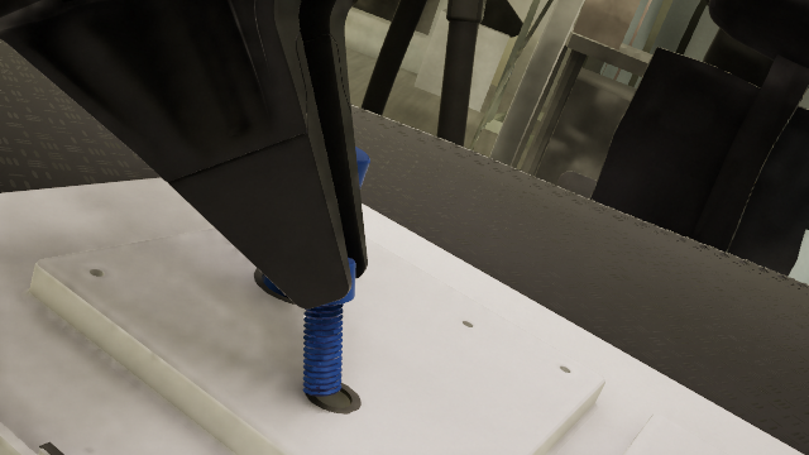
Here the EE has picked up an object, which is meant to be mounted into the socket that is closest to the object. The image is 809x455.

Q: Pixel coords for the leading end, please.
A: [322, 389]
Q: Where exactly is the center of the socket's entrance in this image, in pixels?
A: [332, 395]
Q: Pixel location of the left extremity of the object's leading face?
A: [302, 389]
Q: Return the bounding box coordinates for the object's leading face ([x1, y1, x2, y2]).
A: [302, 383, 341, 397]
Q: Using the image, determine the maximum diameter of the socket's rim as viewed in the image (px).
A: 41 px
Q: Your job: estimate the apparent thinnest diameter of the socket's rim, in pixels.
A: 22 px
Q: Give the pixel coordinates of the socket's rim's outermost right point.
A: [352, 402]
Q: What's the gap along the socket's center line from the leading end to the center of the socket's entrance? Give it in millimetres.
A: 2.6 mm
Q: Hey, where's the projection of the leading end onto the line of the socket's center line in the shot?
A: [336, 385]
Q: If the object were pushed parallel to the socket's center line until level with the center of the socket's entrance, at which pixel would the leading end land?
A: [318, 399]
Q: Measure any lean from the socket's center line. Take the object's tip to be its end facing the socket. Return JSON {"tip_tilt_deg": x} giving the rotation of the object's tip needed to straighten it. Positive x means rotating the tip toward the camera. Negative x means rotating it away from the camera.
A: {"tip_tilt_deg": -9.3}
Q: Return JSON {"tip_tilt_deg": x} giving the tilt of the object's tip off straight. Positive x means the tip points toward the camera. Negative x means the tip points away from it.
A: {"tip_tilt_deg": 9.3}
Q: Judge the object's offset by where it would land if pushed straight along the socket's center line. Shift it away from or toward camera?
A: Away
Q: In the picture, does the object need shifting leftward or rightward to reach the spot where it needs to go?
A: It needs shifting rightward.
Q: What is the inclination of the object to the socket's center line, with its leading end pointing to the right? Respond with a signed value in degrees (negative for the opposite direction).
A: +18.9
